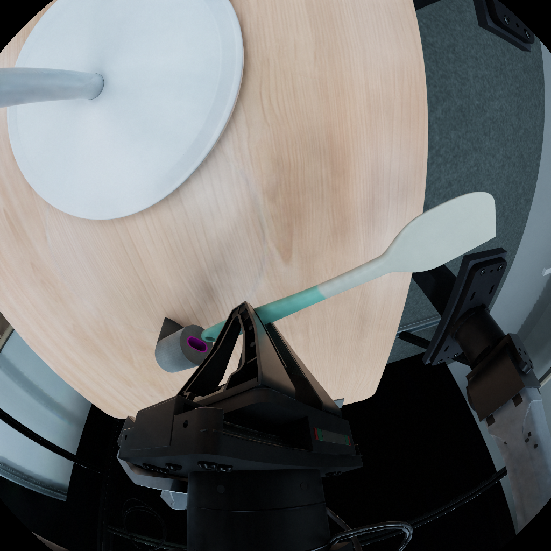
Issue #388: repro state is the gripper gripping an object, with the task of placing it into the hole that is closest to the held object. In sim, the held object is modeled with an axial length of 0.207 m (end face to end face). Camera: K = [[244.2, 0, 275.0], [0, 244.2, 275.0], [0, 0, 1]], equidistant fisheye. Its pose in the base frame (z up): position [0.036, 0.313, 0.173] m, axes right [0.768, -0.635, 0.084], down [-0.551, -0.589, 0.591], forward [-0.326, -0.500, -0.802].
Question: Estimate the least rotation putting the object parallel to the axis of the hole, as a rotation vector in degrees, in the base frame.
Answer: [0, 1, 1]
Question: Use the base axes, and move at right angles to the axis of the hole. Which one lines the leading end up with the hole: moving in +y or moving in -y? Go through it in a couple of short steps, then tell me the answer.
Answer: Move down in the image ≈ 2.6 mm, along [-0.14, -0.73, 0.67]
Move away from the camera ≈ 2.5 mm, along [0.15, -0.68, -0.72]
y: 2.6 × -0.73 + 2.5 × -0.68 = -3.6 mm
Answer: -y
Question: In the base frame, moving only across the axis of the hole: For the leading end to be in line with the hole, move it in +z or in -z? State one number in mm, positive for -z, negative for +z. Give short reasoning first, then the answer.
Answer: Move down in the image ≈ 2.6 mm, along [-0.14, -0.73, 0.67]
Move away from the camera ≈ 2.5 mm, along [0.15, -0.68, -0.72]
z: 2.6 × 0.67 + 2.5 × -0.72 = -0.1 mm
Answer: 0.1
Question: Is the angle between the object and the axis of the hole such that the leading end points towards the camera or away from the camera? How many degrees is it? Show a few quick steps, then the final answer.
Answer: Leading end at [204, 338]
50 mm back along its center line: [250, 320]
If it were straight, that would be at [249, 318]
The difference has a component of 0.4 px away from the camera
At about 0.96 px/mm, that's 0.4 / 0.96 = 0.4 mm
Its back end leans asin(0.4 / 50) = 0° that way
Answer: 0°
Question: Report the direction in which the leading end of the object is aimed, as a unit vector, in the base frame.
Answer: [-0.98, 0.03, -0.22]
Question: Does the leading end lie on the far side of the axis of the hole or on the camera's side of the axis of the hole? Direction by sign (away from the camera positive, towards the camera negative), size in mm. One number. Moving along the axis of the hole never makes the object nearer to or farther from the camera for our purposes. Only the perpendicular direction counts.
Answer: -2.5
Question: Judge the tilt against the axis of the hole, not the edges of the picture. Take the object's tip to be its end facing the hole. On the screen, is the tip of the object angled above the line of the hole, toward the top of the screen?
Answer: Yes
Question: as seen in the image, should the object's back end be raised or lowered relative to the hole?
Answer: it should be raised.
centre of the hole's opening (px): [197, 344]
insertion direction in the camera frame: [-0.77, 0.42, 0.48]
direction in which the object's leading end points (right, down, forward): [-0.78, 0.39, 0.48]
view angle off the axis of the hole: 37°
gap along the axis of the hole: 14.8 mm
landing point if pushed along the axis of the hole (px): [194, 342]
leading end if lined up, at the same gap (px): [207, 340]
